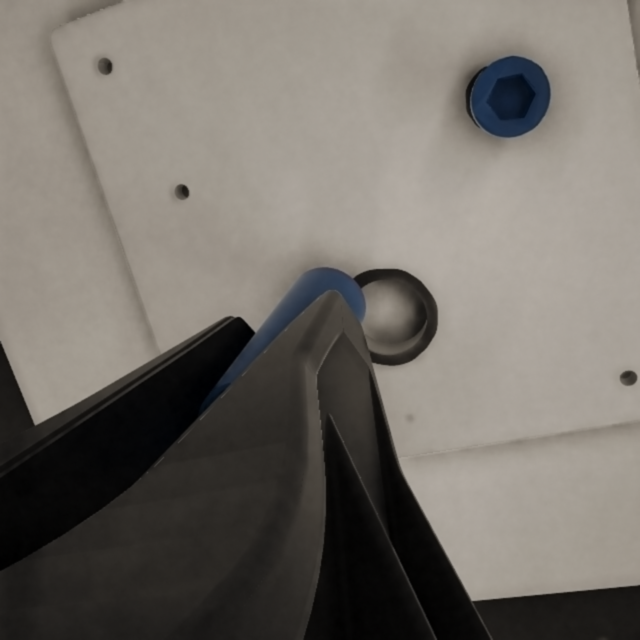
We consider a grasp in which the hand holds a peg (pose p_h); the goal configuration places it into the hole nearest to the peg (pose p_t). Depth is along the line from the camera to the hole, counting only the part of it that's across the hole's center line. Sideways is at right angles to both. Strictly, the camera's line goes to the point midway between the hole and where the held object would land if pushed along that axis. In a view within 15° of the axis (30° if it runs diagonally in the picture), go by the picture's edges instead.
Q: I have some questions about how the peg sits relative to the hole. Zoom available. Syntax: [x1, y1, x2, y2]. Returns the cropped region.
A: [180, 160, 510, 490]
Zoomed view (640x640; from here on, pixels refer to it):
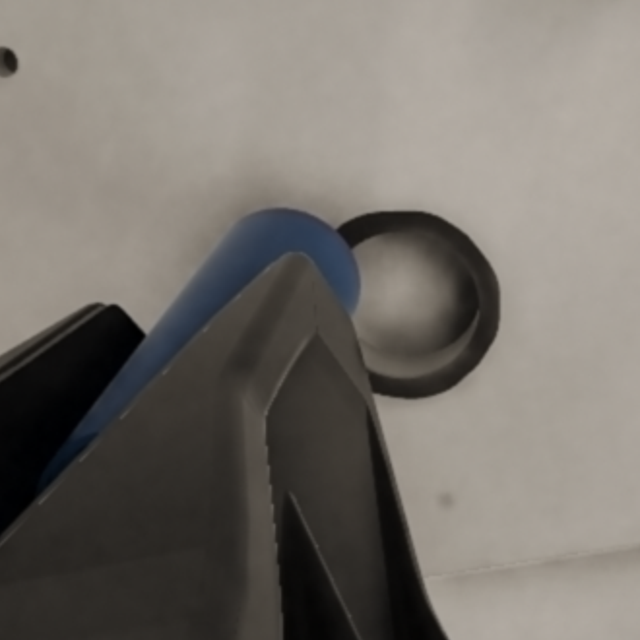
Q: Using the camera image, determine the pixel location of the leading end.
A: [285, 279]
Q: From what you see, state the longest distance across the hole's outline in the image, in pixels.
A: 153 px
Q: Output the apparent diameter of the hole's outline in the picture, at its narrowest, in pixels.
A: 145 px
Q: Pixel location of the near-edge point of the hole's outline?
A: [437, 239]
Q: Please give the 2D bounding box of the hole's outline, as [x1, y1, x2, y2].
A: [325, 231, 478, 378]
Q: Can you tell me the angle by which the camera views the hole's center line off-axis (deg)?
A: 17°
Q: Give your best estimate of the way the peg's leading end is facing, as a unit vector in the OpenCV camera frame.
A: [0.22, -0.37, 0.90]
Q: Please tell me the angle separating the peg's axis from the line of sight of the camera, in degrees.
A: 24°
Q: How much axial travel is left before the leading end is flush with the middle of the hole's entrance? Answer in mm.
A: 10 mm
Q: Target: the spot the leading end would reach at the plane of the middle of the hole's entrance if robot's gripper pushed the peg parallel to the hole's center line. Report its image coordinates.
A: [302, 256]
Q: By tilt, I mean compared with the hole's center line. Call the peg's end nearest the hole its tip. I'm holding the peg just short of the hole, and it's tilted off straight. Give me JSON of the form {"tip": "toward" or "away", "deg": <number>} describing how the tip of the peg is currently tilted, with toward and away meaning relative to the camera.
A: {"tip": "toward", "deg": 6}
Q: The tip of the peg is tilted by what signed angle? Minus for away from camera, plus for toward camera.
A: +6°
